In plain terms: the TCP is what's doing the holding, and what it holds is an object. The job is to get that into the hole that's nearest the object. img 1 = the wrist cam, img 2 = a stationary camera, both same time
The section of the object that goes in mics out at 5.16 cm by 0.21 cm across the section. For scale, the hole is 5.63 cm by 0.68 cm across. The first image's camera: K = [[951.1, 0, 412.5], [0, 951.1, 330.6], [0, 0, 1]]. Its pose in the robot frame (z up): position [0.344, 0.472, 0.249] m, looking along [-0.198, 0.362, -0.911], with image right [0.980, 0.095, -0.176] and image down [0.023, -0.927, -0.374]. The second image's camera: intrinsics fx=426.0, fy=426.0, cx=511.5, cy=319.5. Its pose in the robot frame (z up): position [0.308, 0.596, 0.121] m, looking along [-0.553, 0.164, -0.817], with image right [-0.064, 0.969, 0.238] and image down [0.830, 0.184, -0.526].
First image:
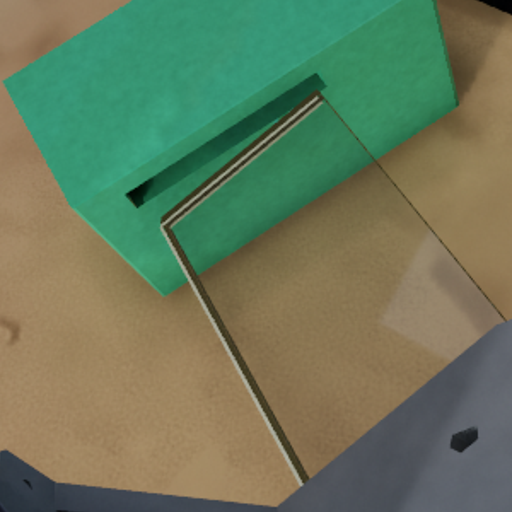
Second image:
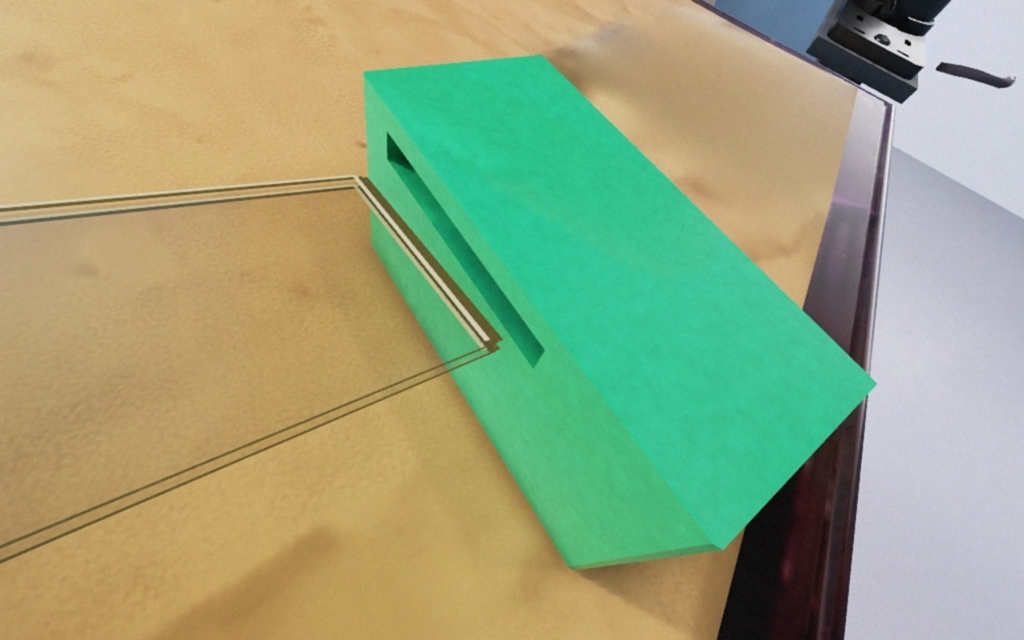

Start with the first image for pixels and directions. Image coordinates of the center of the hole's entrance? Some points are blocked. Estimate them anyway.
(227, 139)
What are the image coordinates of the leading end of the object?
(238, 155)
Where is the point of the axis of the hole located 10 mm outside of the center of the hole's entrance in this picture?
(246, 167)
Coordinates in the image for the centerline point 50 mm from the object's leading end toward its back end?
(329, 292)
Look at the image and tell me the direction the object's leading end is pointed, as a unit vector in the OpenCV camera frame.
[-0.49, -0.69, 0.53]
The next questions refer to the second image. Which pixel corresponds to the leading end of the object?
(426, 248)
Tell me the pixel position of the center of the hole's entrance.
(453, 239)
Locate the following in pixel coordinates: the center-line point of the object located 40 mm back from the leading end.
(149, 308)
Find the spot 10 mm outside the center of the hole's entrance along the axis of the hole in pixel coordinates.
(404, 255)
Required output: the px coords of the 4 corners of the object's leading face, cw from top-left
(366, 175), (509, 337), (506, 346), (366, 185)
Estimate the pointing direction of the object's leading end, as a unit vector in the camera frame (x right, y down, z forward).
[0.77, -0.28, 0.58]
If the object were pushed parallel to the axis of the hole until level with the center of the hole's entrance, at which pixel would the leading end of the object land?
(453, 240)
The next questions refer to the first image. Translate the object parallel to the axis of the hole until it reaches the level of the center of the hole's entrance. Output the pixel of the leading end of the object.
(227, 140)
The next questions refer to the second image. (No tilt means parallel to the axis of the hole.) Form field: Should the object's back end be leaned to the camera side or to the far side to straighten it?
The back end should be leaned 6.3° to the far side.
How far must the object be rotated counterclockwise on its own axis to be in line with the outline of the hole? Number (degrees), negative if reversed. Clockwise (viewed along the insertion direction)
-10.6
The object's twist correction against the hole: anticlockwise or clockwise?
The twist correction is clockwise.
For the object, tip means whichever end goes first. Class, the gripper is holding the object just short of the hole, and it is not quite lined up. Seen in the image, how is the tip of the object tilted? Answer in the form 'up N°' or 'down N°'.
down 4.9°
